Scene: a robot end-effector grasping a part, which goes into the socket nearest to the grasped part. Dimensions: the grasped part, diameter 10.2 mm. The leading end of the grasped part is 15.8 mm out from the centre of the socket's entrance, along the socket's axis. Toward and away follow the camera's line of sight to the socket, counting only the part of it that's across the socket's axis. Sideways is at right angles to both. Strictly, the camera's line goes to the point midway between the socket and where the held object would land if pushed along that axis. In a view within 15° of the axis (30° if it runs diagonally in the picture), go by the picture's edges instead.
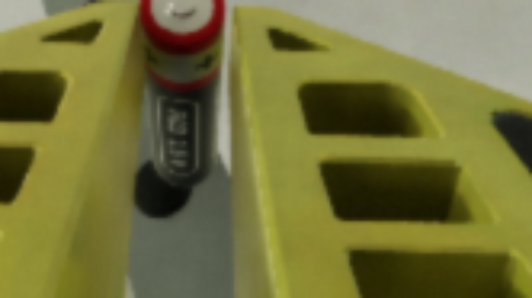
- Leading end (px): (184, 156)
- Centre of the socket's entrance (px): (162, 185)
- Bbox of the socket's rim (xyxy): [131, 155, 193, 218]
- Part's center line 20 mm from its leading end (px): (183, 97)
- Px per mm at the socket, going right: 5.8
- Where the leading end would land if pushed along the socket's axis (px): (207, 200)

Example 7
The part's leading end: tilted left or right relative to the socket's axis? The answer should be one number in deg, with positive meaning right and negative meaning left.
-10

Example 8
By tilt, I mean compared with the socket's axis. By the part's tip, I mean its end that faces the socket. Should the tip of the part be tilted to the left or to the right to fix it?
The tip should be tilted to the right.

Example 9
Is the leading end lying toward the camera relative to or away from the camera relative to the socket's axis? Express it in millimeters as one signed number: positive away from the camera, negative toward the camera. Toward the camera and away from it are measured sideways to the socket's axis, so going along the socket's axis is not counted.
-7

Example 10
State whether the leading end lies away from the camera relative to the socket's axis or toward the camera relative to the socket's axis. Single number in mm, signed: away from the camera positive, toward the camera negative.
-7

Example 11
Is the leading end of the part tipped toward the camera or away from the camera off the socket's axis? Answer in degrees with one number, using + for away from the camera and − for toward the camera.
12
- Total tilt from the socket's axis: 15°
